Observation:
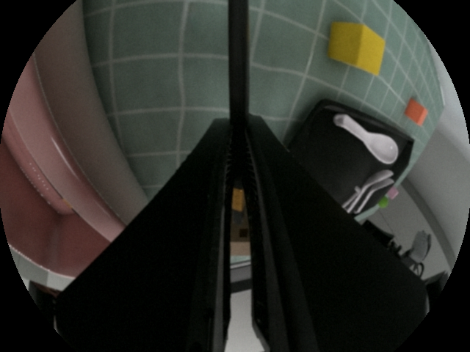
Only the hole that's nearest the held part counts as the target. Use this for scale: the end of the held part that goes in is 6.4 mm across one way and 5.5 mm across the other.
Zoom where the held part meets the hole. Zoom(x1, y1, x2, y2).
zoom(190, 180, 290, 280)
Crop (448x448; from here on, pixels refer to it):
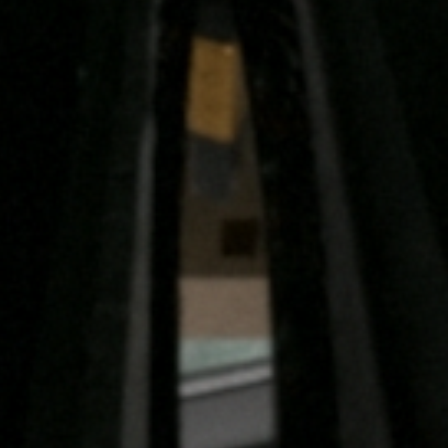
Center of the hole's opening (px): x=240, y=238
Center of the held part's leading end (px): x=218, y=183
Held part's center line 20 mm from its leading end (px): x=218, y=106
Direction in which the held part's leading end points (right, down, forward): [0.01, 0.69, 0.73]
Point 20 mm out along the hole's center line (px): x=245, y=179
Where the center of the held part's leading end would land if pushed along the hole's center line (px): x=217, y=237
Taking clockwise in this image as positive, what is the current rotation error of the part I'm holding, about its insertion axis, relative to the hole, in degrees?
+21°
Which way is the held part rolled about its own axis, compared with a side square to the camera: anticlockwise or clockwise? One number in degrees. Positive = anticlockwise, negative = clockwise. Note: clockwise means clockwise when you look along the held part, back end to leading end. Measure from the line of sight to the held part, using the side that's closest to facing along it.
-20
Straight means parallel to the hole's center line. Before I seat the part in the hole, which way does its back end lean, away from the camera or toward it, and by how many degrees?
Toward the camera, by 2 degrees.
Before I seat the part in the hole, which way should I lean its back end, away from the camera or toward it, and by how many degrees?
Away from the camera, by 2 degrees.
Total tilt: 2 deg
